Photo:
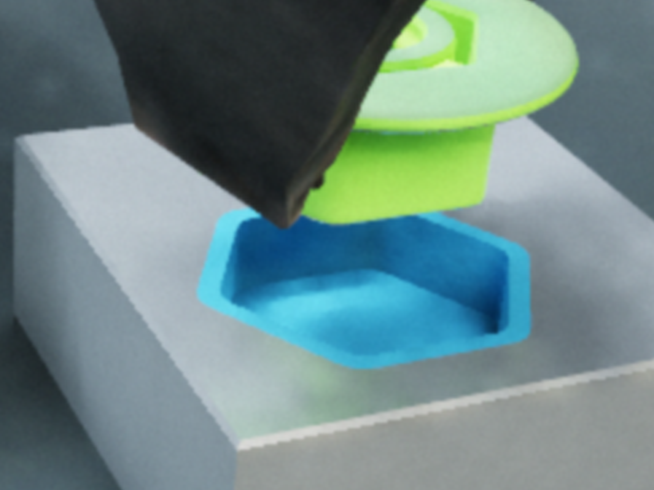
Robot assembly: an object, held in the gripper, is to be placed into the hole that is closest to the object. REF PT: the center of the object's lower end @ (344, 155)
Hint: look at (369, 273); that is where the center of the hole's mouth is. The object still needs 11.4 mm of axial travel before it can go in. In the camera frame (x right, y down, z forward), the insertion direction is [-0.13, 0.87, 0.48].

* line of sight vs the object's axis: 65°
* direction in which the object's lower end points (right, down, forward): [-0.12, 0.87, 0.47]
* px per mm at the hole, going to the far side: 5.5
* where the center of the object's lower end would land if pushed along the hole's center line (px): (332, 272)
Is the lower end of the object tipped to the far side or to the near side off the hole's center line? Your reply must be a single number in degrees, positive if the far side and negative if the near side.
-1
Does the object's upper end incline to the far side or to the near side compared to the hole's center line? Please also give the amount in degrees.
far side, 1°
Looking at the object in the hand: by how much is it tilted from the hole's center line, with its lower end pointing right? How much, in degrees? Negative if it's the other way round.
0
